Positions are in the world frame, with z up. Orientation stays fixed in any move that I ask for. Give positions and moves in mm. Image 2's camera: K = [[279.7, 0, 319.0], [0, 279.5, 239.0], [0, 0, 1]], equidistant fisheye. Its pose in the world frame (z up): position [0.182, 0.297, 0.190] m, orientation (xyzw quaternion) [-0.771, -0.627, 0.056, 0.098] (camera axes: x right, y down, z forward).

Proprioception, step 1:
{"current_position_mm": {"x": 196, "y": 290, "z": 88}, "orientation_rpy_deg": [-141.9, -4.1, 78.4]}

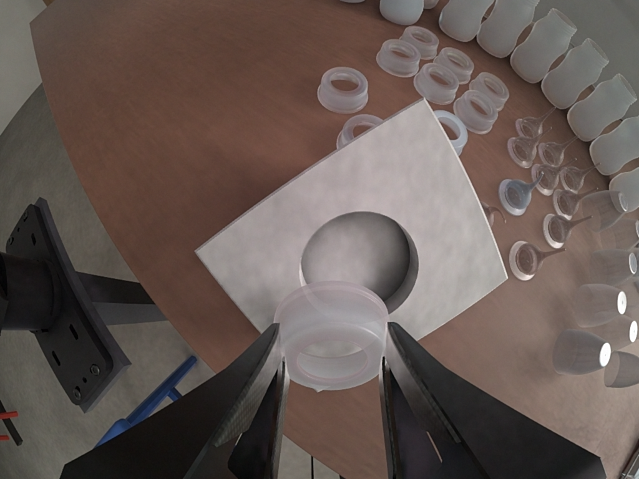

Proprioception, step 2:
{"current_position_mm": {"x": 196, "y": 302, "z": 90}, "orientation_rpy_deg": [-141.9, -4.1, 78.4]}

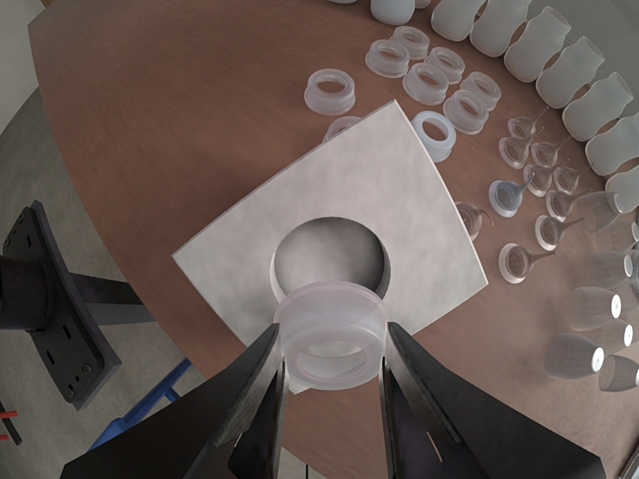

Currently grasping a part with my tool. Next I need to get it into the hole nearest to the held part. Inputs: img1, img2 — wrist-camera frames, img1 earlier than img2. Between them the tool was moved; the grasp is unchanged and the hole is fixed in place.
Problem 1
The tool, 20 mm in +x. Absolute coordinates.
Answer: {"x": 216, "y": 302, "z": 90}
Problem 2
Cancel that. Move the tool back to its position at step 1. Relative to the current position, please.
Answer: {"x": 0, "y": -12, "z": -2}
